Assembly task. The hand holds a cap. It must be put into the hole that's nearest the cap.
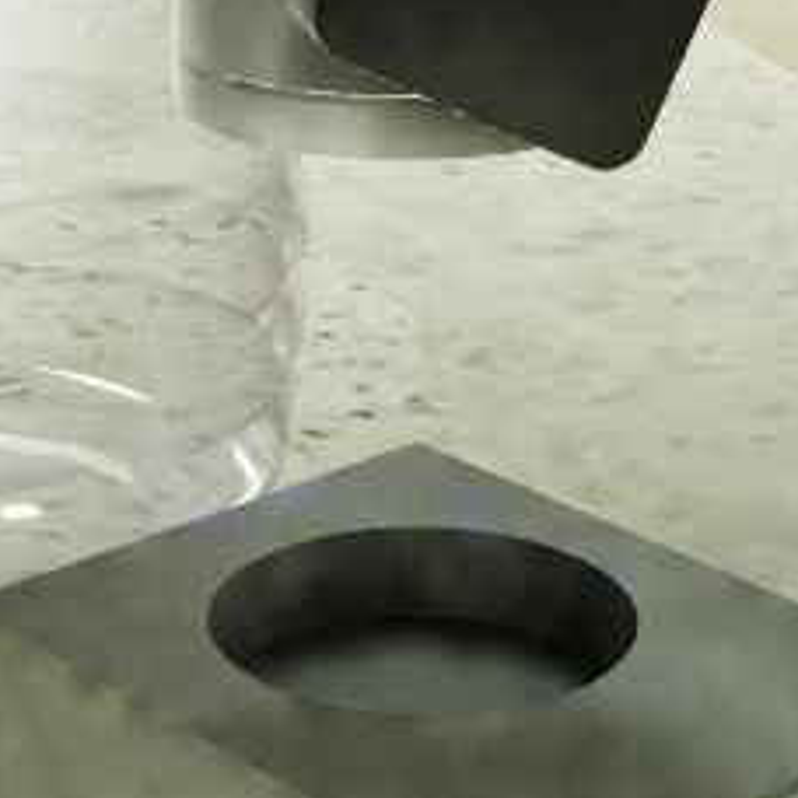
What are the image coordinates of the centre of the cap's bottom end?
(403, 103)
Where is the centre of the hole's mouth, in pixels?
(423, 614)
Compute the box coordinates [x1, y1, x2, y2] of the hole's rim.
[208, 527, 638, 714]
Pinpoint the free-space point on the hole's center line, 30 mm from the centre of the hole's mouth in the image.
(430, 189)
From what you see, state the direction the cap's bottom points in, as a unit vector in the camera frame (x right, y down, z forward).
[-0.02, 0.91, 0.42]
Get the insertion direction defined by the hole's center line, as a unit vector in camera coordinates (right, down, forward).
[-0.02, 0.91, 0.42]
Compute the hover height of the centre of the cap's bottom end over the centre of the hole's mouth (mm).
36
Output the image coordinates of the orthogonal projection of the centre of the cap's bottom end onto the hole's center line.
(432, 99)
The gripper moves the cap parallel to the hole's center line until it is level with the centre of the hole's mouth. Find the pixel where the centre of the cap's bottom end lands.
(397, 622)
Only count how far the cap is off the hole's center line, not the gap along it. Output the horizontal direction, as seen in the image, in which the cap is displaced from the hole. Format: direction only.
left
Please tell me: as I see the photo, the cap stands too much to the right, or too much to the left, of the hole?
Too much to the left
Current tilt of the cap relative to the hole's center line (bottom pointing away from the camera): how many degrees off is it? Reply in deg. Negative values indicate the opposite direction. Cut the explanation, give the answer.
0
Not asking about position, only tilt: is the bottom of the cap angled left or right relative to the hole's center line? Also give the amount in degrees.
0 degrees
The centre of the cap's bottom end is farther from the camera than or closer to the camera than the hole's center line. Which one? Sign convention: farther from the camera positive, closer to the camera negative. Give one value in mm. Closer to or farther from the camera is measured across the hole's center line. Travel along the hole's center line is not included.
-1
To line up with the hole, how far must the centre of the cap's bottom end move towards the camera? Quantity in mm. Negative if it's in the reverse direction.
-1
